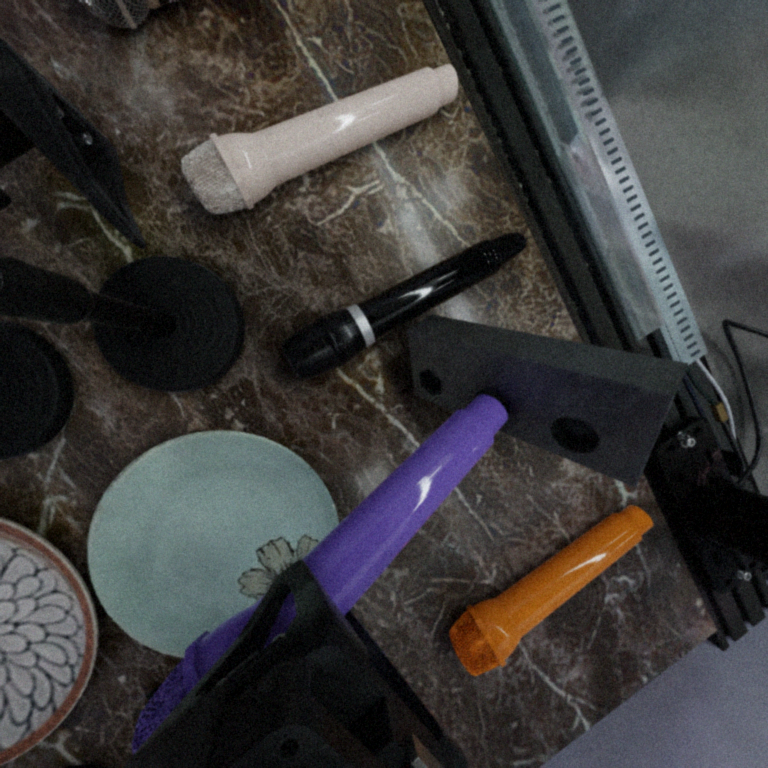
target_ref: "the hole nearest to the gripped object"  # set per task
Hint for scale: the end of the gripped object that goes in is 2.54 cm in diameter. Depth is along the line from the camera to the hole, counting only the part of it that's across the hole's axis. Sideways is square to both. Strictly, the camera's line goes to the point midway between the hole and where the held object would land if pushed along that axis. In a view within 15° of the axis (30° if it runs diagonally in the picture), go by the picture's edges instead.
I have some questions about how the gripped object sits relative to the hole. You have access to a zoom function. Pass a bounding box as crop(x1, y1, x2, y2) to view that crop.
crop(380, 330, 550, 500)
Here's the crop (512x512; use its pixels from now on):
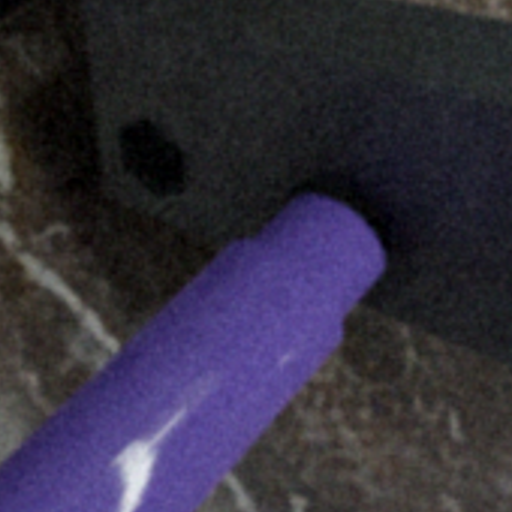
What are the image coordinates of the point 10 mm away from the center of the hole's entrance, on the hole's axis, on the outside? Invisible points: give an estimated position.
[311, 247]
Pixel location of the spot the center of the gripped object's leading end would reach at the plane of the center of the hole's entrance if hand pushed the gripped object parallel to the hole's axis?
[350, 222]
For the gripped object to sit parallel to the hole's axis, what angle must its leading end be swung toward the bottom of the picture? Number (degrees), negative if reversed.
1
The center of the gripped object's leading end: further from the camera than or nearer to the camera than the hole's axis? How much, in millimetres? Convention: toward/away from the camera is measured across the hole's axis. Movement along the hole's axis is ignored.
4.4 mm nearer
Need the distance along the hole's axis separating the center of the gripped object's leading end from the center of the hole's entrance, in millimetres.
5.9
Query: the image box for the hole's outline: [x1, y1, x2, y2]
[284, 177, 386, 272]
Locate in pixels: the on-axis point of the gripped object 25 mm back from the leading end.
[269, 306]
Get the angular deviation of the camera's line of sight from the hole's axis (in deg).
46
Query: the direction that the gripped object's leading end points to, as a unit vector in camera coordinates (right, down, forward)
[0.72, -0.59, 0.37]
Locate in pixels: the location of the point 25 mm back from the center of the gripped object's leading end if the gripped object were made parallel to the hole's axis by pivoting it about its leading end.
[277, 295]
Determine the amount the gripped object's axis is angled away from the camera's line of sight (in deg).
58
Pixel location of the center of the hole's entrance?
[333, 225]
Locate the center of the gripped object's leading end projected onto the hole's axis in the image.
[320, 238]
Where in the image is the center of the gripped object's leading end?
[337, 235]
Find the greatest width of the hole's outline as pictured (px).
115
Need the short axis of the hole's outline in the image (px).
78
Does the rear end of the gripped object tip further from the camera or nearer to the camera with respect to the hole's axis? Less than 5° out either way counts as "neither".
further
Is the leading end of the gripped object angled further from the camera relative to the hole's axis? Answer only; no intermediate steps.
no
